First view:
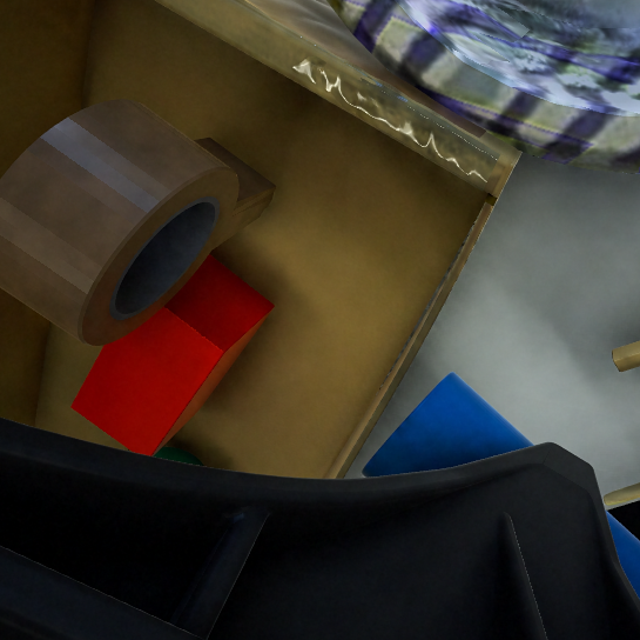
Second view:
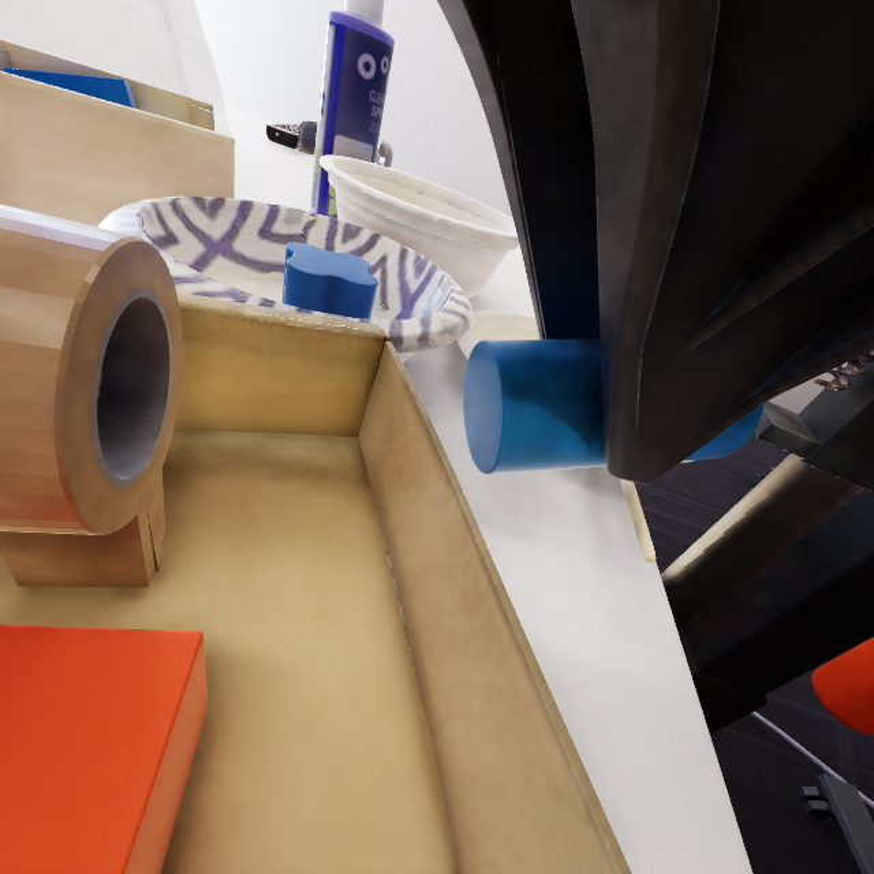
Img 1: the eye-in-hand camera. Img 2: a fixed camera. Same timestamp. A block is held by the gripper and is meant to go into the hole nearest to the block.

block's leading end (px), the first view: [407, 420]
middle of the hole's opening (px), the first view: [168, 258]
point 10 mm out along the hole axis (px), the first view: [207, 285]
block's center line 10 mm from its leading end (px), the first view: [441, 451]
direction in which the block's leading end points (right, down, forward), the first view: [-0.74, -0.66, 0.09]
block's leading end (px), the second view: [479, 408]
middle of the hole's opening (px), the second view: [140, 389]
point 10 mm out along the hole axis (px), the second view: [206, 398]
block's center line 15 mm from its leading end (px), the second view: [543, 405]
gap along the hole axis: 63.0 mm
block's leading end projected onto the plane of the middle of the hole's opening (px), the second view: [148, 354]
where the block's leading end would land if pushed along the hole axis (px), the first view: [163, 248]
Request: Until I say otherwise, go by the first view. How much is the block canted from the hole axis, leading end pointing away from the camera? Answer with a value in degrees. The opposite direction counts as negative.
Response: +10
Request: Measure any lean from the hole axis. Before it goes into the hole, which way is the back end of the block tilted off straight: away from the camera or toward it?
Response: The back end is tilted 10° toward the camera.
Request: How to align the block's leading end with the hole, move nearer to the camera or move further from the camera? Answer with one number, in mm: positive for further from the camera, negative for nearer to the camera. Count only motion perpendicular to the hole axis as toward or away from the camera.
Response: +6.2
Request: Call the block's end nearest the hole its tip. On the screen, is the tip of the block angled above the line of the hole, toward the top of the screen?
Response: Yes
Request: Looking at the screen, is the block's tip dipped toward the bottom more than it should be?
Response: No
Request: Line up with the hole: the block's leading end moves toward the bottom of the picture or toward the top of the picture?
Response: down
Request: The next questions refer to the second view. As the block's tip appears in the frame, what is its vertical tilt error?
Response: Tip tilted down
